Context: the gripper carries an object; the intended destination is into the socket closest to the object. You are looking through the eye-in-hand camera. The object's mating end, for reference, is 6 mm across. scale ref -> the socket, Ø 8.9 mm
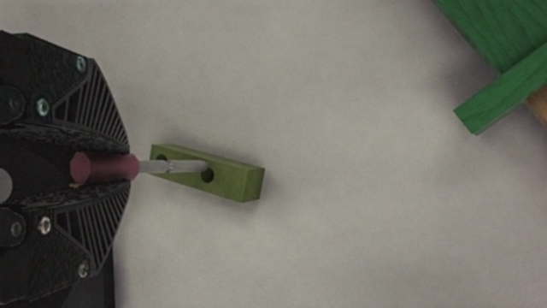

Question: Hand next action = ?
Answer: Swing the object's rear end 2 deg down in the image and 3 deg towards the camera, pivoting on its leading end. Shift the object 0.5 cm down in the image. Then guide it straight in.

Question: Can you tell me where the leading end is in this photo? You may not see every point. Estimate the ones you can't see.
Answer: [206, 166]

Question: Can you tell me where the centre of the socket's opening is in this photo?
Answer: [207, 175]

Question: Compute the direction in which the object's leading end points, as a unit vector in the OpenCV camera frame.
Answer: [0.49, 0.01, 0.87]

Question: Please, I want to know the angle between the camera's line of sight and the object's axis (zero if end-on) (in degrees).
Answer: 38

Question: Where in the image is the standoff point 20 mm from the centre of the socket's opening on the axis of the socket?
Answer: [184, 177]

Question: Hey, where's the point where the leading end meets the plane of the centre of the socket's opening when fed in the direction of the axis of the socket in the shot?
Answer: [207, 165]

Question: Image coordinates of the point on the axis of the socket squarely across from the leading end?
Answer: [206, 175]
